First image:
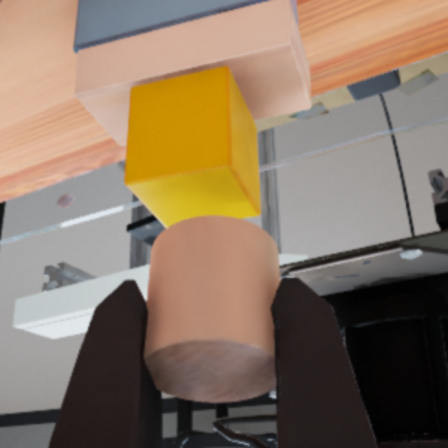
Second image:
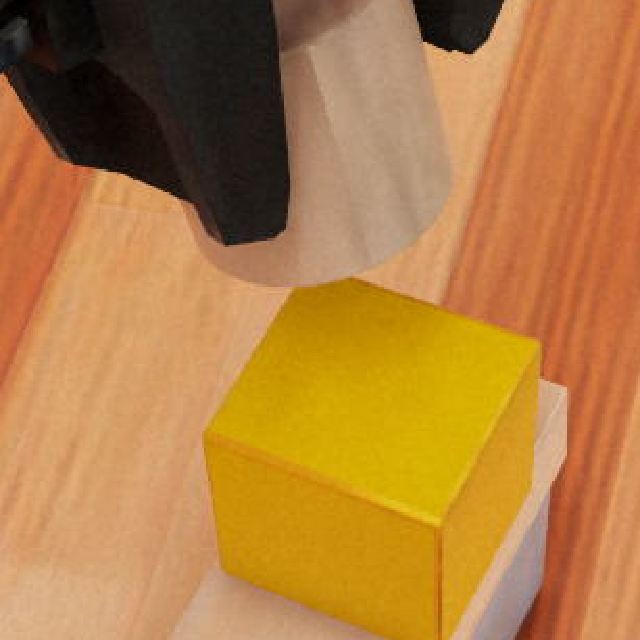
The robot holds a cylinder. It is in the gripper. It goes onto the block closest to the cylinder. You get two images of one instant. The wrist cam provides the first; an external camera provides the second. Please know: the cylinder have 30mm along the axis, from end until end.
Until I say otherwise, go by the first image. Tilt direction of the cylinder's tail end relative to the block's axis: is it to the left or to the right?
Left
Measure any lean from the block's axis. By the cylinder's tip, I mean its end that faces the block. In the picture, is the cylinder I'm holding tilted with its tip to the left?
No
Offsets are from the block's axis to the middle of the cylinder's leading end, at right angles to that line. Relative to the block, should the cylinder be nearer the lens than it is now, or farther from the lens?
Farther
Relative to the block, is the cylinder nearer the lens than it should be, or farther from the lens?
Nearer
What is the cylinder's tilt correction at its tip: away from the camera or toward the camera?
The tip needs 14° toward the camera.
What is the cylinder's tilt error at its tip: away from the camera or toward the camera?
The tip is off by 14° away from the camera.
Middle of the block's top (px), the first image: (195, 201)
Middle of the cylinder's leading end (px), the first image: (214, 254)
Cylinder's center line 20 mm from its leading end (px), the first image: (213, 330)
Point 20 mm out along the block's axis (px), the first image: (195, 273)
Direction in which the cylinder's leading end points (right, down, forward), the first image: [0.04, -0.79, 0.61]
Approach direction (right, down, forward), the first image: [0.00, -0.92, 0.40]
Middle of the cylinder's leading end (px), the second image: (322, 197)
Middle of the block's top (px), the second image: (372, 386)
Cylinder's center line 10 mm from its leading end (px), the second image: (300, 127)
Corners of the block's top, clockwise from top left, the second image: (308, 256), (545, 337), (441, 528), (197, 435)
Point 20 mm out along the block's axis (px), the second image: (369, 273)
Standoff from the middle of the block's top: 19.6 mm
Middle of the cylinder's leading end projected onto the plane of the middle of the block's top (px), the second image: (327, 309)
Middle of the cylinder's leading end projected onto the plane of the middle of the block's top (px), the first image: (213, 180)
